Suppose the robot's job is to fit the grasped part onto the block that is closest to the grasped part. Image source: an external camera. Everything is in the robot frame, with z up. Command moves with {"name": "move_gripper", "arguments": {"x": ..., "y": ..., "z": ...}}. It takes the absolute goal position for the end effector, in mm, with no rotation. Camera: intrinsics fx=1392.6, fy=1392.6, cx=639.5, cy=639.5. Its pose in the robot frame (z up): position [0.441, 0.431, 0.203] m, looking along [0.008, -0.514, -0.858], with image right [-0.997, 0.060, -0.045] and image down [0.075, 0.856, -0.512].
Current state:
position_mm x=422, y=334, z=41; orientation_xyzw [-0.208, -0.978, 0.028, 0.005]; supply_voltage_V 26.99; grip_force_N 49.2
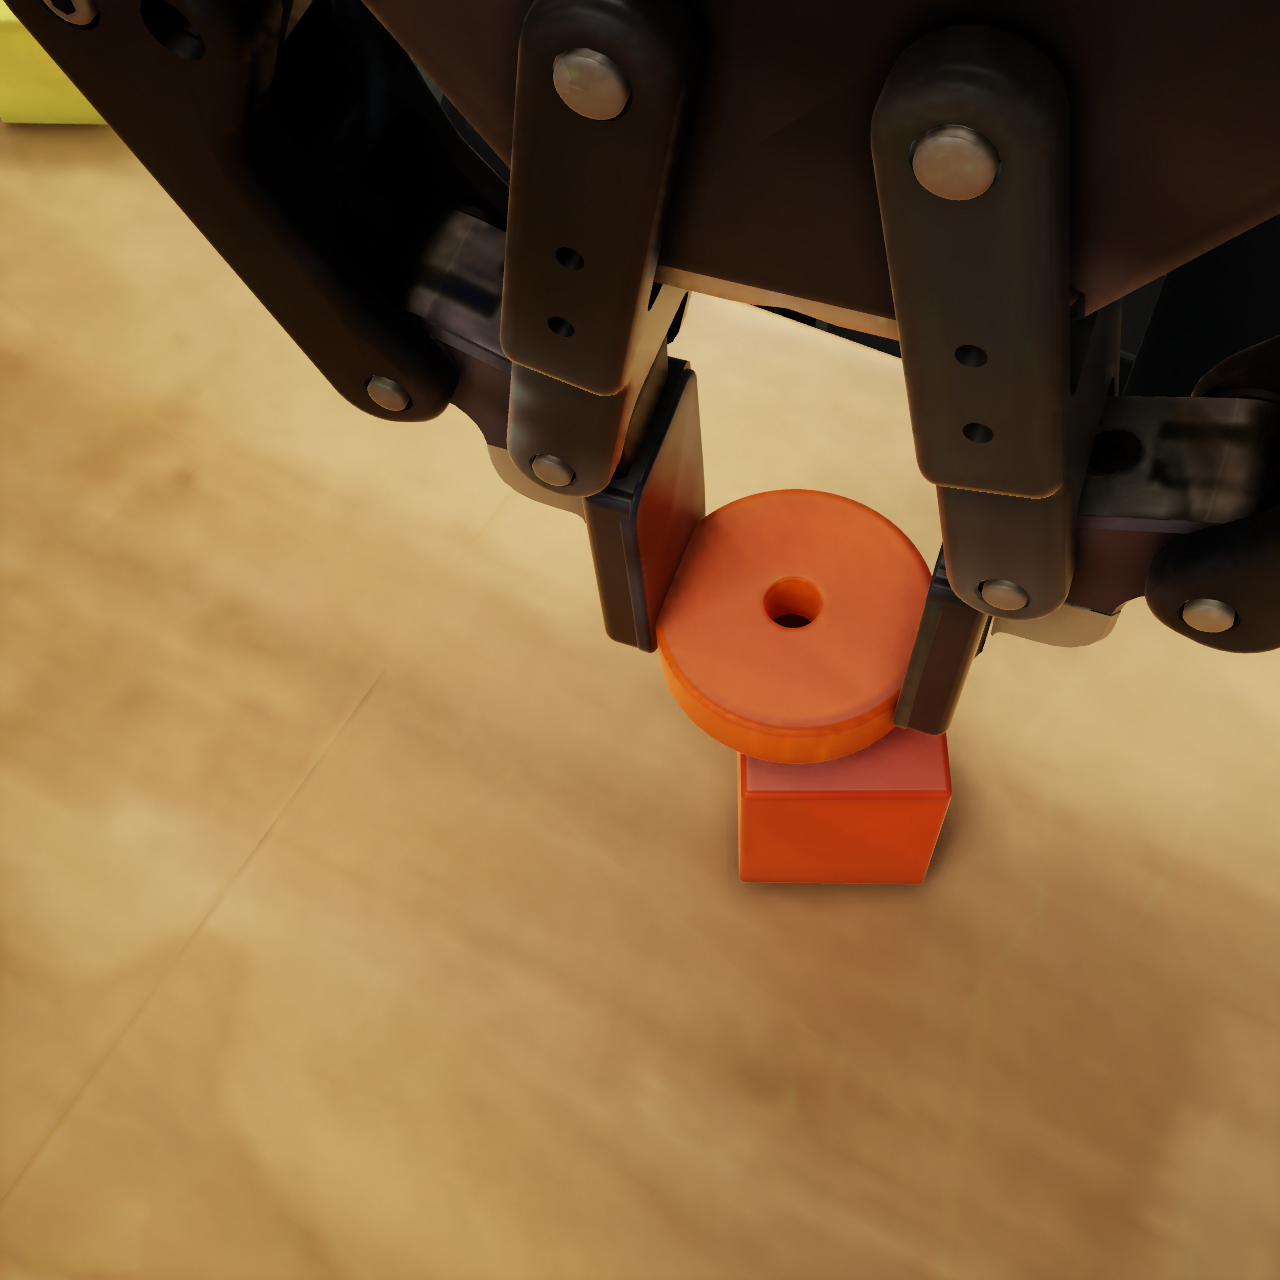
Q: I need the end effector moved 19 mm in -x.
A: {"name": "move_gripper", "arguments": {"x": 403, "y": 334, "z": 41}}
